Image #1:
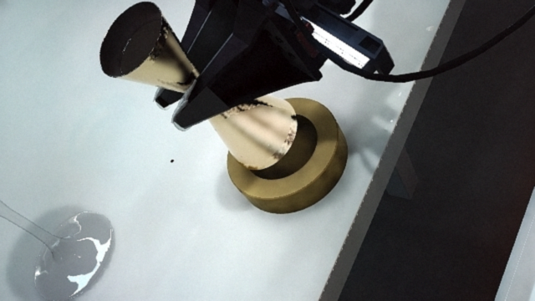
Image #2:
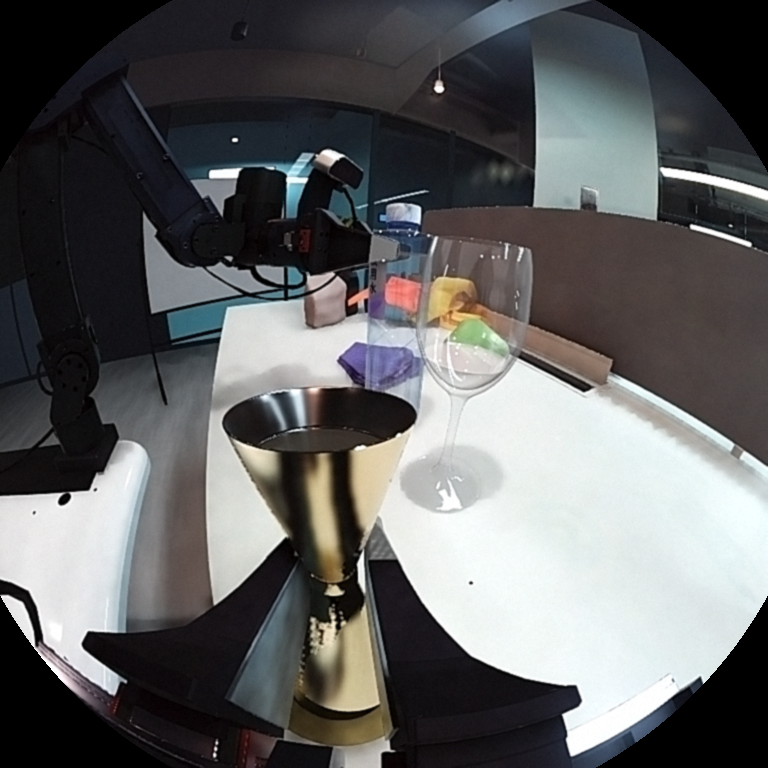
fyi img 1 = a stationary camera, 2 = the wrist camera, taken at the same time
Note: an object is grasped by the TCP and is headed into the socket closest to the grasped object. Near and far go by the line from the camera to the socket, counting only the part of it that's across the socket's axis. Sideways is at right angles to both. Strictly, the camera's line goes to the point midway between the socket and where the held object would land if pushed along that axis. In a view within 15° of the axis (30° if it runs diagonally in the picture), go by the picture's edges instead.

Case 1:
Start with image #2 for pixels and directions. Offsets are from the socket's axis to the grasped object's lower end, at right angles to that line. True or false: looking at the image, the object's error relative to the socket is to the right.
True
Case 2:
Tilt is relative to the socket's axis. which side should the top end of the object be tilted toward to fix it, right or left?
right
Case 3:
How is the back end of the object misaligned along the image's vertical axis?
Tilted up
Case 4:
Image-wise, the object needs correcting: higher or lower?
Lower
